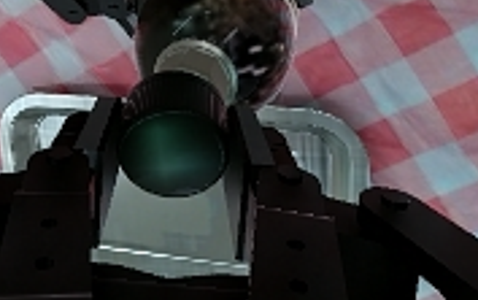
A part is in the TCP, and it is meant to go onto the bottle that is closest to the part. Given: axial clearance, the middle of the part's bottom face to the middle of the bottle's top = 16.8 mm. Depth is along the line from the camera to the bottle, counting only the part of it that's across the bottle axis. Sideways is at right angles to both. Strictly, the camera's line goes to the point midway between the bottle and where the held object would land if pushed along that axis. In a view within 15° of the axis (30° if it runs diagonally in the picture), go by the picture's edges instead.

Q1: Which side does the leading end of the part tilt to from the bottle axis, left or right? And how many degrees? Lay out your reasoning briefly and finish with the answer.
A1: Leading end at (174, 115)
10 mm back along its center line: (173, 138)
If it were straight, that would be at (166, 132)
The difference has a component of 8.9 px right
At about 3.79 px/mm, that's 8.9 / 3.79 = 2.3 mm
Its back end leans asin(2.3 / 10) = 13° that way, so its leading end points left
Answer: 13 degrees left
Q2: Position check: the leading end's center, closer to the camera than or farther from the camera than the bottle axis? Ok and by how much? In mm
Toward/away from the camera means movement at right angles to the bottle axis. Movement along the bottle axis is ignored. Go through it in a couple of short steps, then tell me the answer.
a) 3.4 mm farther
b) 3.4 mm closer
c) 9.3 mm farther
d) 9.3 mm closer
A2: Leading end at (174, 115), bottle at (185, 99)
Gap along the axis ≈ 16.8 mm
Pushed straight on, it lands at (187, 89)
Its miss has a component of 9.8 px closer to the camera
Scale that way ≈ 2.87 px/mm
Offset = 9.8 / 2.87 = 3.4 mm
Answer: b
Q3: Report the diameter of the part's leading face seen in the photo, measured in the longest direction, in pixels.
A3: 105
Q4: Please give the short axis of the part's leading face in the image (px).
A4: 87
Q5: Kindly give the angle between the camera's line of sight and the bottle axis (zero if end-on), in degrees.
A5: 29
